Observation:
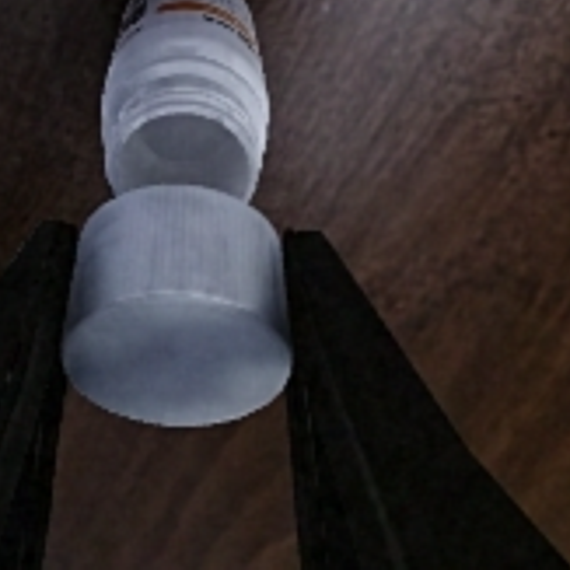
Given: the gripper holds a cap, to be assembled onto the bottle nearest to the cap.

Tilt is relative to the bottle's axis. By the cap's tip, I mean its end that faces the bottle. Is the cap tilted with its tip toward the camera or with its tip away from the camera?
It's tilted 12.4° with its tip toward the camera.

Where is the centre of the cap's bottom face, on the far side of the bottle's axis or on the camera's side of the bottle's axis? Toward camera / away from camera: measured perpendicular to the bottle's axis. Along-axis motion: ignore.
far side

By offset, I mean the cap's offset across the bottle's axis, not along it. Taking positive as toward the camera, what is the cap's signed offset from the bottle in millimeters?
-3.0 mm

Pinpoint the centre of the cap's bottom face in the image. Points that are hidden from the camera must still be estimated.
(179, 253)

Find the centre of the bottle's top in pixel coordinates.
(182, 172)

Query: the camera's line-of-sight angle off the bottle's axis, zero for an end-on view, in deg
37.6

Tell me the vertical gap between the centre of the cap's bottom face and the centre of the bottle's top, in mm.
13.8

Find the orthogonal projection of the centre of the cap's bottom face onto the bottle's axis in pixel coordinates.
(180, 236)

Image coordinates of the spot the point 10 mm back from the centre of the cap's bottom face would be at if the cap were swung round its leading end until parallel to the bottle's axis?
(177, 314)

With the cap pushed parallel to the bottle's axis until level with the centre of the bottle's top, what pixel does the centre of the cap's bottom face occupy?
(181, 188)
